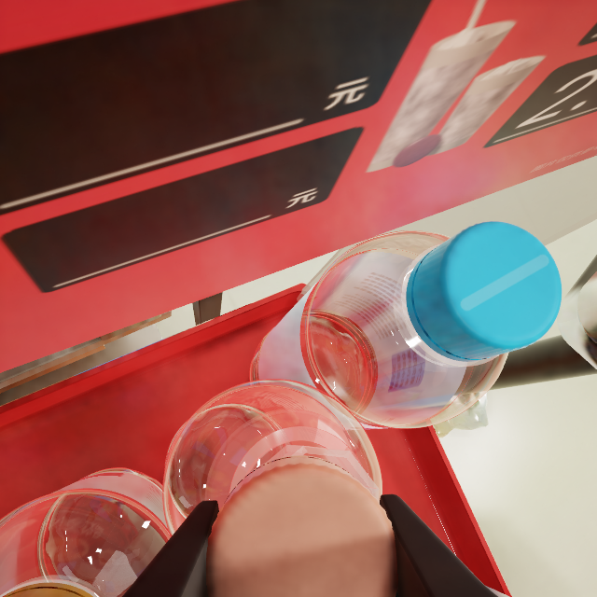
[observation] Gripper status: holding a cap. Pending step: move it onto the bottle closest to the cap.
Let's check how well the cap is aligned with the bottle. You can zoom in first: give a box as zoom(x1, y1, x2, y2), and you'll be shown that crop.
zoom(110, 267, 440, 597)
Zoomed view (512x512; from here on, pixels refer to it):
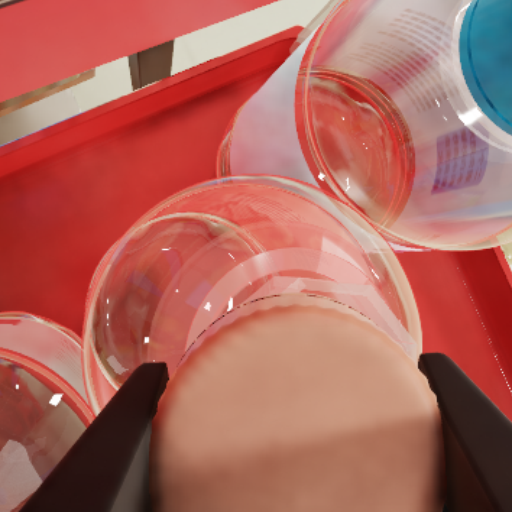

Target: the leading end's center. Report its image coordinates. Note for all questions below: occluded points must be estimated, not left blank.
(293, 425)

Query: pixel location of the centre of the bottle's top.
(327, 375)

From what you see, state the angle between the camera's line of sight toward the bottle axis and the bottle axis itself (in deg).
15°

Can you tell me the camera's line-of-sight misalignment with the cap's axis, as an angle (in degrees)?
10°

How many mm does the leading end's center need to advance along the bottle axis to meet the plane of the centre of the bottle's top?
Unclear when looking along the axis: roughly 2 to 16 mm. A look from the side would help.

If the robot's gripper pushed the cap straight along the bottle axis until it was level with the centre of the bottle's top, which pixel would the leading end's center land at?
(282, 417)

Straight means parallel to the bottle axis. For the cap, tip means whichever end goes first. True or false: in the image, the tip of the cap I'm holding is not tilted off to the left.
True

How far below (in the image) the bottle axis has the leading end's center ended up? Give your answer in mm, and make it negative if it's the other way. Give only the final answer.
4.7

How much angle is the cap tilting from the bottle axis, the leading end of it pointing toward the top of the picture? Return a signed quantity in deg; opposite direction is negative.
1
